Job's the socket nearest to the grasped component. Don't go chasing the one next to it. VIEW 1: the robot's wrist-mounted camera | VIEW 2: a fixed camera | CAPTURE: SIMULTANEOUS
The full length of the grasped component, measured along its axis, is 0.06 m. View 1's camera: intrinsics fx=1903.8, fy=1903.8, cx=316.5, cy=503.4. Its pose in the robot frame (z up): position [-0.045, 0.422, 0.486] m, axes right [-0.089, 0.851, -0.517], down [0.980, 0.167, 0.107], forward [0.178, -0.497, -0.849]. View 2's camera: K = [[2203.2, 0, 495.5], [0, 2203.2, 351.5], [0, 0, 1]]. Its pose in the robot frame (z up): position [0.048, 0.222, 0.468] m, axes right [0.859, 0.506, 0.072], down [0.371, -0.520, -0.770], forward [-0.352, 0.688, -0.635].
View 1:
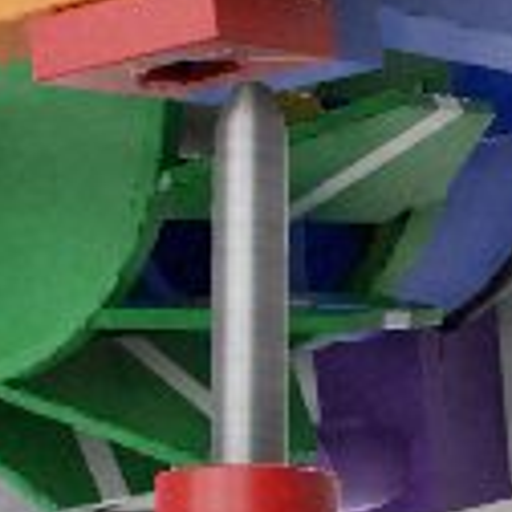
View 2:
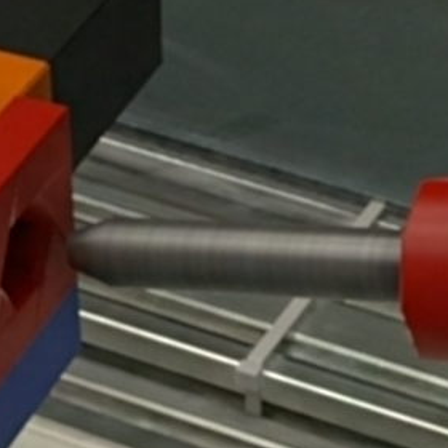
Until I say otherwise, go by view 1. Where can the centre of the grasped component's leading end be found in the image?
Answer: [251, 86]
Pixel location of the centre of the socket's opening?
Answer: [188, 70]
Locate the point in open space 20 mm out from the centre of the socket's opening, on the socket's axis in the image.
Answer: [218, 316]
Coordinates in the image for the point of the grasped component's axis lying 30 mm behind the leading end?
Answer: [248, 452]
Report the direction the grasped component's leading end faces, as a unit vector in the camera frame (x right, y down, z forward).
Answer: [0.00, -0.99, 0.14]
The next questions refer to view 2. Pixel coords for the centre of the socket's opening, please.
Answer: [26, 254]
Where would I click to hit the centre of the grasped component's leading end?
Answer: [73, 249]
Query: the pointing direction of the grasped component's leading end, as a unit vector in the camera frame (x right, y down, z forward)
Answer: [-0.95, -0.06, 0.32]
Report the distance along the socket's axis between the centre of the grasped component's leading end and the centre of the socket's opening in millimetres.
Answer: 1.9 mm
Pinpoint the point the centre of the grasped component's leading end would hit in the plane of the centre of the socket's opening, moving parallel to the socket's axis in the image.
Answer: [52, 244]
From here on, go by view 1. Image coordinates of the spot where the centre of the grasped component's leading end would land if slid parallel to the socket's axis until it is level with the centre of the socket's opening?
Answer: [248, 62]
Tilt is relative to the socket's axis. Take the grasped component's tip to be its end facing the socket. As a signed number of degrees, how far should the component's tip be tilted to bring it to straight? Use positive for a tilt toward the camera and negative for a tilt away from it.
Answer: +11°
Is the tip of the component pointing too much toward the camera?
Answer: No
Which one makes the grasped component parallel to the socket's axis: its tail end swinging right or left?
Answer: right
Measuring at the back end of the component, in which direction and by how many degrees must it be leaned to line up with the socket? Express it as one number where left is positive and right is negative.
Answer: -7°
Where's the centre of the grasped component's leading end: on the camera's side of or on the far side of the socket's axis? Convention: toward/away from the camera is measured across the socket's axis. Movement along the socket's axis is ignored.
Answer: camera's side
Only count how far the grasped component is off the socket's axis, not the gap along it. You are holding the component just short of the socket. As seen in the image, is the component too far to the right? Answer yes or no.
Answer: Yes
